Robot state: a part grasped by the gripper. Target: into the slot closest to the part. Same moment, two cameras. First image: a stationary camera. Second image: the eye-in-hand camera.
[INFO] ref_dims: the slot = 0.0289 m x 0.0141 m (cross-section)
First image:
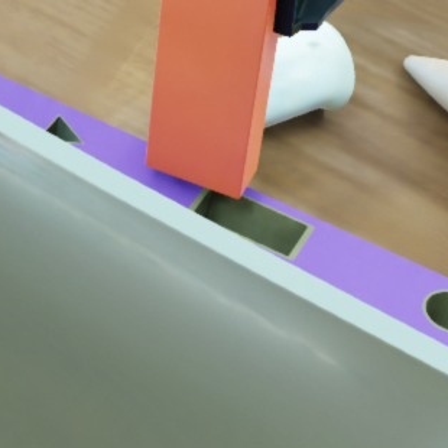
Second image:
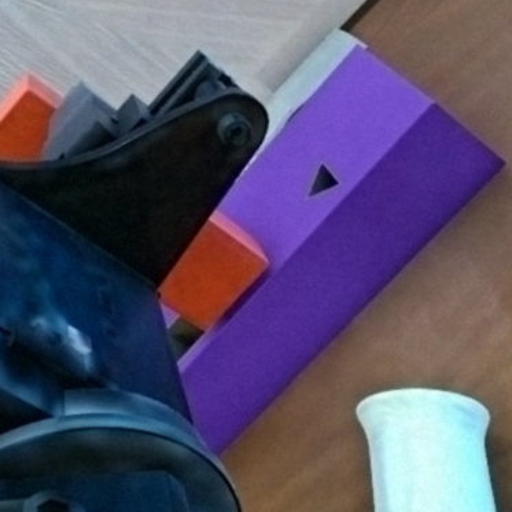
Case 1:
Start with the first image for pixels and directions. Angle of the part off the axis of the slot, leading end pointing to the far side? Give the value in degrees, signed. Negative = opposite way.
2.8

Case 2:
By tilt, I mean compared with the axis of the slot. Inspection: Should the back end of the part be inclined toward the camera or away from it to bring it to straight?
The back end should be inclined 2.8° away from the camera.

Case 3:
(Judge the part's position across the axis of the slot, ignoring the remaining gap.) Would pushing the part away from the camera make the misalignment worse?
Yes

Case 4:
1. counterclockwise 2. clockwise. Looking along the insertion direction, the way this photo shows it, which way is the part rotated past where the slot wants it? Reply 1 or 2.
1

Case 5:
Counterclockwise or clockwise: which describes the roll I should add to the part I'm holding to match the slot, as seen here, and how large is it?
Clockwise, 2.8°.

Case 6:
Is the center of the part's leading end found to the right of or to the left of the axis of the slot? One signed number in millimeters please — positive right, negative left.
-16.6

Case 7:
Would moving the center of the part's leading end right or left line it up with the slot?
right

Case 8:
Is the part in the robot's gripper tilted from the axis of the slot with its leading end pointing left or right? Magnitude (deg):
4.1° right

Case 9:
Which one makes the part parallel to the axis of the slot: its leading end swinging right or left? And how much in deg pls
4.1° left

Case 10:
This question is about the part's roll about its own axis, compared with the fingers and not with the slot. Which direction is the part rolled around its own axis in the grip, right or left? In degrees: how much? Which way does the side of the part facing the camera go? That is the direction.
0.7° left

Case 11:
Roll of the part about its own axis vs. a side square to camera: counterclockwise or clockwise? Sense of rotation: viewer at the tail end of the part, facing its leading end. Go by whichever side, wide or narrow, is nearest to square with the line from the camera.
clockwise

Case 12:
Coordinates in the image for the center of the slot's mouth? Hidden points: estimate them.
[250, 219]

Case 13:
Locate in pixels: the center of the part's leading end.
[200, 168]

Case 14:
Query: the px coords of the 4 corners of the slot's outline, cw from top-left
[214, 183], [308, 226], [288, 256], [192, 212]

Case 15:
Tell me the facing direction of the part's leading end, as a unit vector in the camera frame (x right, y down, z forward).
[-0.05, 0.64, 0.77]

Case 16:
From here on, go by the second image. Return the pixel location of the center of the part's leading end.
[231, 284]

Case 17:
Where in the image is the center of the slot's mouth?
[196, 318]

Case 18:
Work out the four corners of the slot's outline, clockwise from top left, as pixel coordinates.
[219, 272], [232, 302], [172, 367], [163, 333]

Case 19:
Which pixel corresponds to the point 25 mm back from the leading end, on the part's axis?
[170, 243]

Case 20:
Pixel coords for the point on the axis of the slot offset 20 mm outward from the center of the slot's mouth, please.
[148, 294]

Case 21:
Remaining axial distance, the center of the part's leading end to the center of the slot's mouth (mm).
4.1 mm

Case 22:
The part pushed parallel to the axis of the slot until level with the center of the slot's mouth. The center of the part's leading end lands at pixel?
[241, 290]

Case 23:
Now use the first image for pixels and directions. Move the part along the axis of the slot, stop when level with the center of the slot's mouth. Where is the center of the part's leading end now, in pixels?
[198, 178]

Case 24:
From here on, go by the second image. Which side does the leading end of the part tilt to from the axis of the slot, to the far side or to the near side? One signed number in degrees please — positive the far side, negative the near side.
-1.8

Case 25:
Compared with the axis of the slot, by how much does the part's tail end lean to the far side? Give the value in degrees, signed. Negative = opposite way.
1.8
